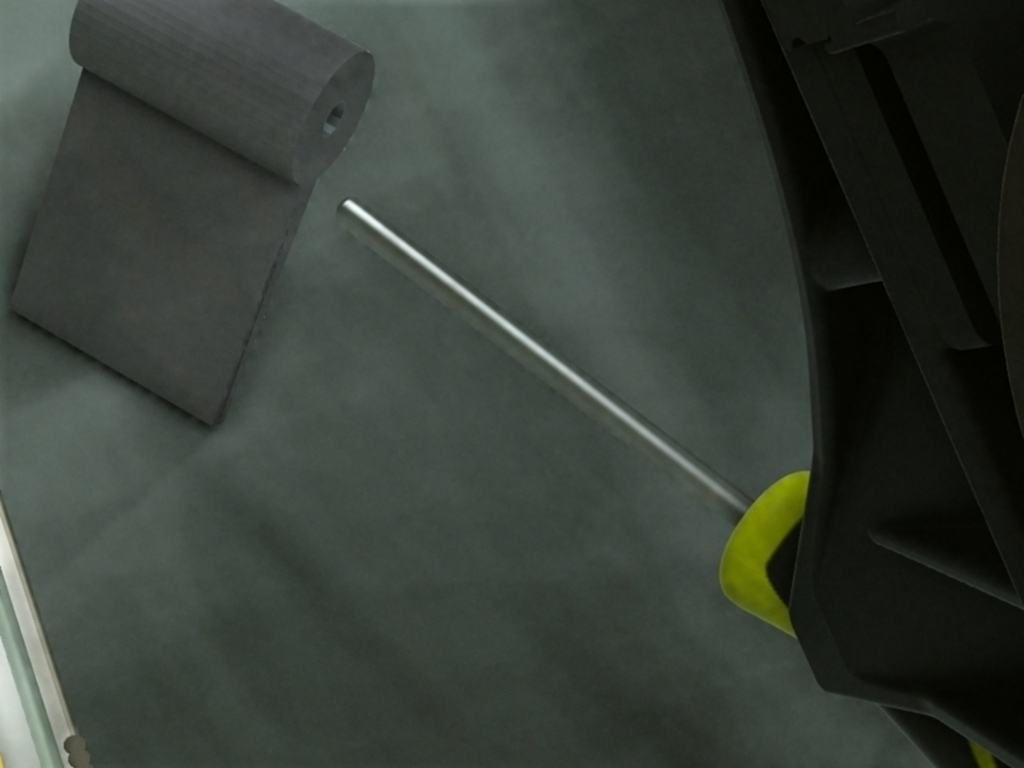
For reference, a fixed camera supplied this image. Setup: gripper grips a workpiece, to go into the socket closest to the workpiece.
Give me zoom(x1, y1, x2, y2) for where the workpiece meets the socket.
zoom(160, 0, 510, 350)
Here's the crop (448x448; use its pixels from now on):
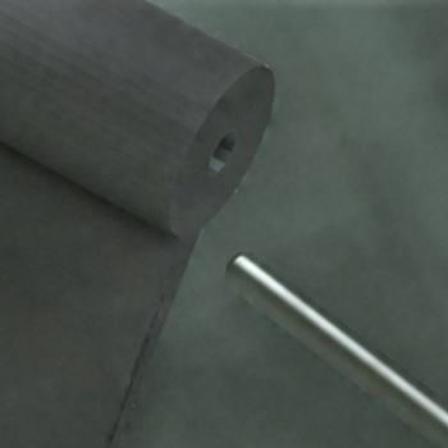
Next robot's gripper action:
Swing the workpiece's tail end 7° toward the top of the picture and 10° away from the viewer, pivoting on its leading end. Move the workpiece 10.7 mm toward the top of the picture and 1.5 mm toward the viewer. Then push it straight in.
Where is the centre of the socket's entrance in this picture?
(222, 152)
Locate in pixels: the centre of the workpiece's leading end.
(234, 265)
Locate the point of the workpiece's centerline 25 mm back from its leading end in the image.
(393, 386)
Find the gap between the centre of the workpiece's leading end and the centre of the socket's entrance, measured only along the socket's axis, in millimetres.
7.1 mm
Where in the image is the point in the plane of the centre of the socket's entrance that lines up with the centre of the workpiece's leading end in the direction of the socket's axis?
(182, 236)
